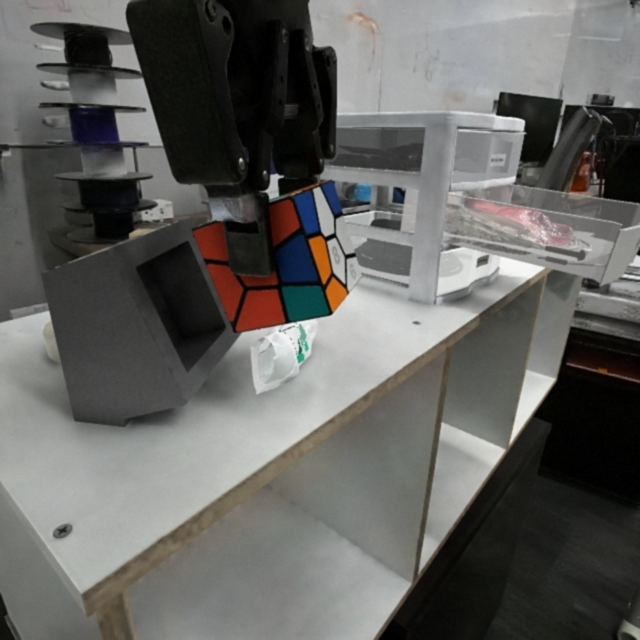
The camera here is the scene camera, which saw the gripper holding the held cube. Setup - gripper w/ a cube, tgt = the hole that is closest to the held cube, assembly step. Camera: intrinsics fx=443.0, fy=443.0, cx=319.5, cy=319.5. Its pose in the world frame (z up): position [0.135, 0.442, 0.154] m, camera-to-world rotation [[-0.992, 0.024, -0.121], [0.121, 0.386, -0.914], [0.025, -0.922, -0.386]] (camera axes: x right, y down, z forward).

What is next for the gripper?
Tilt the cube's rear end 2° up in the image and 10° away from the camera, pivoting on its leading end. Move the cube 10.3 mm down in the image and 2.4 mm away from the camera. Then guide it straight in.
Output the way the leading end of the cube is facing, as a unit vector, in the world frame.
[0.84, -0.43, -0.34]
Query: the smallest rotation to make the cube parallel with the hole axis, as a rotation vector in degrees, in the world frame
[4, -1, 10]
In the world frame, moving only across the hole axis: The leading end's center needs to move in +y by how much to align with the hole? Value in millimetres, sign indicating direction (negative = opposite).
0.5
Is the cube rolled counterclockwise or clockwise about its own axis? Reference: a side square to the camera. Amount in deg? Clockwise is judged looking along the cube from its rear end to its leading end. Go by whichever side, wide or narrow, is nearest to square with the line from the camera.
counterclockwise, 9°
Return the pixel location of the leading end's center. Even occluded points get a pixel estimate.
(239, 267)
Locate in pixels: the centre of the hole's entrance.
(187, 302)
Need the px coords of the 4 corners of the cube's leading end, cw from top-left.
(189, 228), (245, 207), (278, 296), (233, 335)
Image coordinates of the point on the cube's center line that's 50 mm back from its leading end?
(319, 245)
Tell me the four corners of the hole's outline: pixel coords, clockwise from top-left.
(135, 267), (188, 240), (226, 327), (187, 373)
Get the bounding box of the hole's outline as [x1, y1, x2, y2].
[135, 240, 226, 373]
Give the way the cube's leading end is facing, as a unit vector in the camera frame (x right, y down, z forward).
[-0.89, 0.17, 0.42]
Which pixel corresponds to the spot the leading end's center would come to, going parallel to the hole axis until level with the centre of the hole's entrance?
(179, 285)
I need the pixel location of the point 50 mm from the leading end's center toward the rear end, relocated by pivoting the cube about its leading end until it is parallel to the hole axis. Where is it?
(323, 240)
